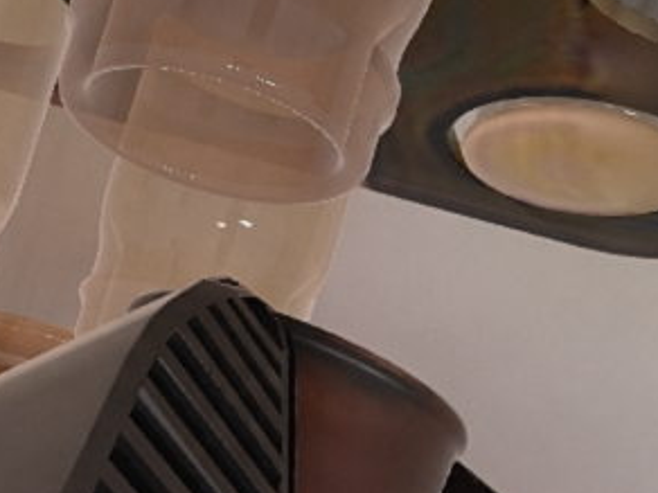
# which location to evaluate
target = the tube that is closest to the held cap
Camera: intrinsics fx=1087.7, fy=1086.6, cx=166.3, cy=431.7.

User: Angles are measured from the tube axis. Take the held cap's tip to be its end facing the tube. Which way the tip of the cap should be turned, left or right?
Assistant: It should be turned to the left.
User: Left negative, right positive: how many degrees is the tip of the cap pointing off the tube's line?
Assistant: 7°
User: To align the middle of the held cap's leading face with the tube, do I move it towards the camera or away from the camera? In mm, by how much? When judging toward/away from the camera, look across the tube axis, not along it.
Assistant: Towards, 7.3 mm
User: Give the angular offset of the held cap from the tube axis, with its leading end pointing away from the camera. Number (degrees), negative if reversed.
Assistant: 3
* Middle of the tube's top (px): (208, 142)
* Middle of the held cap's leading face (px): (294, 376)
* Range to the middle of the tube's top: 9.1 cm
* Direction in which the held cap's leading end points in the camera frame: [0.40, -0.90, 0.17]
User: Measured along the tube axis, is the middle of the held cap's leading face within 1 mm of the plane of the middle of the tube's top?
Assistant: No
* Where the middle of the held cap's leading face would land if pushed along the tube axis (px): (340, 212)
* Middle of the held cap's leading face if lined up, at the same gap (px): (156, 318)
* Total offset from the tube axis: 14.2 mm
